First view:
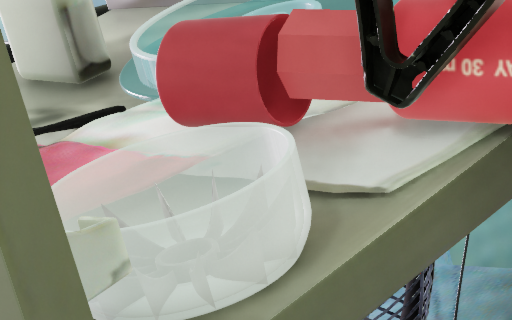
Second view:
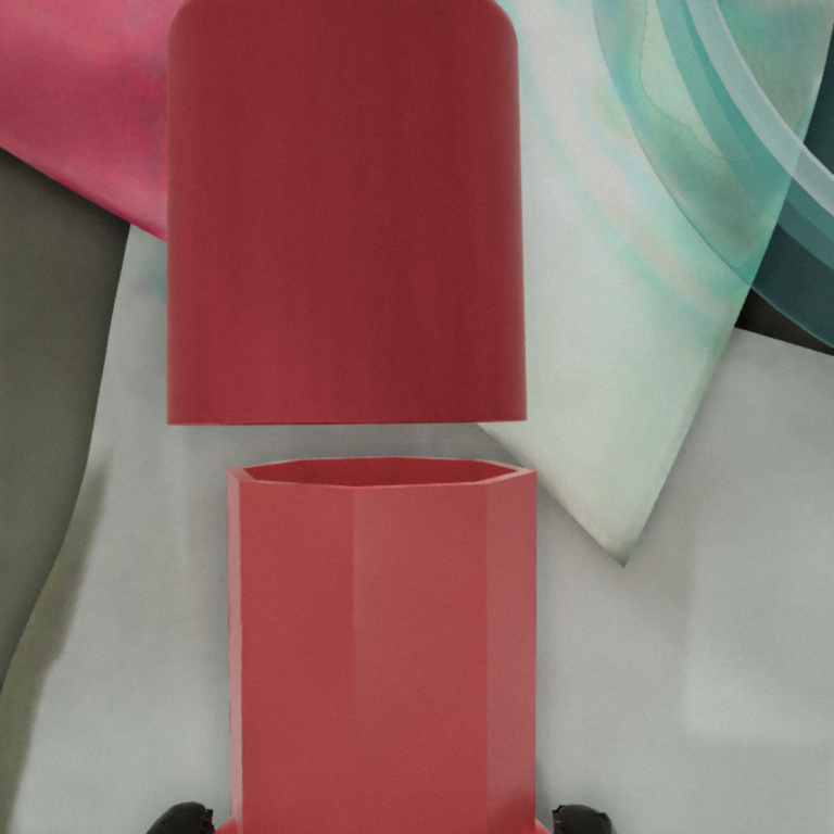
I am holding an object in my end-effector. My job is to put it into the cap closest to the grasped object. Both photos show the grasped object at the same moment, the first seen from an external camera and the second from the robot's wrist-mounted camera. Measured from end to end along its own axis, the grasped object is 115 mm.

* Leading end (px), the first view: [301, 54]
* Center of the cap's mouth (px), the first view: [286, 70]
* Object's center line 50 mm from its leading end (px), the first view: [450, 58]
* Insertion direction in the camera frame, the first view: [-0.83, 0.00, 0.55]
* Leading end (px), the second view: [379, 469]
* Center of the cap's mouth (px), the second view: [349, 423]
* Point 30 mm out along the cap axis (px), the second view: [353, 737]
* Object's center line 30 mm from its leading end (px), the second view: [380, 791]
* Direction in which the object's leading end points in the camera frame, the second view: [0.00, -1.00, -0.05]
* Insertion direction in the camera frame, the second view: [-0.01, -1.00, 0.01]
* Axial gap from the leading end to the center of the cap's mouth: 4.3 mm
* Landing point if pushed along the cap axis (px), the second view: [378, 422]
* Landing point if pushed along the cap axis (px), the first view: [288, 54]
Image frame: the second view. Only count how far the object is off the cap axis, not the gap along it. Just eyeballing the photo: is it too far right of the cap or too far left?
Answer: It's too far right.
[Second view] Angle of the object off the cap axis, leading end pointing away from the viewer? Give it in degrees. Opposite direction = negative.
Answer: -3
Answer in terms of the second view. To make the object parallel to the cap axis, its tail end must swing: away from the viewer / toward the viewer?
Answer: Toward
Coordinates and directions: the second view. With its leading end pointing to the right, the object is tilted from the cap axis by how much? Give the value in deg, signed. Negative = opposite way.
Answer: 1
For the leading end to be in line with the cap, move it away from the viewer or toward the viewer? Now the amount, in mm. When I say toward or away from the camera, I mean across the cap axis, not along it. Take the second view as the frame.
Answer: Away, 4.2 mm
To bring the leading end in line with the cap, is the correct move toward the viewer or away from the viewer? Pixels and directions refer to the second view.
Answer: Away
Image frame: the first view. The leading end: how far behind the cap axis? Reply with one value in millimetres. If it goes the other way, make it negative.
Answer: 1.8
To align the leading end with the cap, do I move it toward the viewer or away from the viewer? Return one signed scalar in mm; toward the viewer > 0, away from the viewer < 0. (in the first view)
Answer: 1.8
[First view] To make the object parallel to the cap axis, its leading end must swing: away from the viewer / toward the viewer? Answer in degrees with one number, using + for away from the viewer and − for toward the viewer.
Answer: 0
